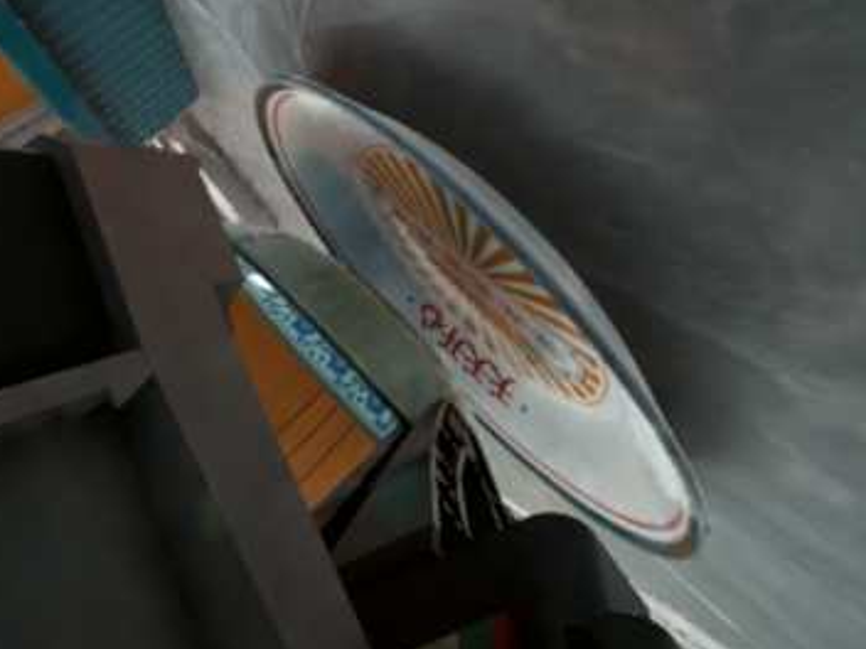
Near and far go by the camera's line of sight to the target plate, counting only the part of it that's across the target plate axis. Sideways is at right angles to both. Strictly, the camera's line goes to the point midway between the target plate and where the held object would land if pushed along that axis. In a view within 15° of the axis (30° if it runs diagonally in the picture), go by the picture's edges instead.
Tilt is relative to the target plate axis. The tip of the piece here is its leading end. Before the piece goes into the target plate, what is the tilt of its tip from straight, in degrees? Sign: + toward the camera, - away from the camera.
-2°

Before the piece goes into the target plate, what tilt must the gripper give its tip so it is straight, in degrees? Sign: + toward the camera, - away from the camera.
+2°

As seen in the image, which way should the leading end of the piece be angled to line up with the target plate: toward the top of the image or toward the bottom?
bottom

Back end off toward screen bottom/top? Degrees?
Toward screen bottom, 3°

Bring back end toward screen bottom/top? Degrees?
Toward screen top, 3°

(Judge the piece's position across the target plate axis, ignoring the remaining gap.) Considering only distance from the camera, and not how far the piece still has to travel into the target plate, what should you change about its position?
Move it closer to the camera

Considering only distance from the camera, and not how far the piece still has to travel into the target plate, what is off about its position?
It is too far from the camera

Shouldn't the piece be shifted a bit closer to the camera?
Yes

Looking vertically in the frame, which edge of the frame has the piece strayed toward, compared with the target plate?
The top edge

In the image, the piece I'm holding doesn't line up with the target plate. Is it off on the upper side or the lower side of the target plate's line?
upper
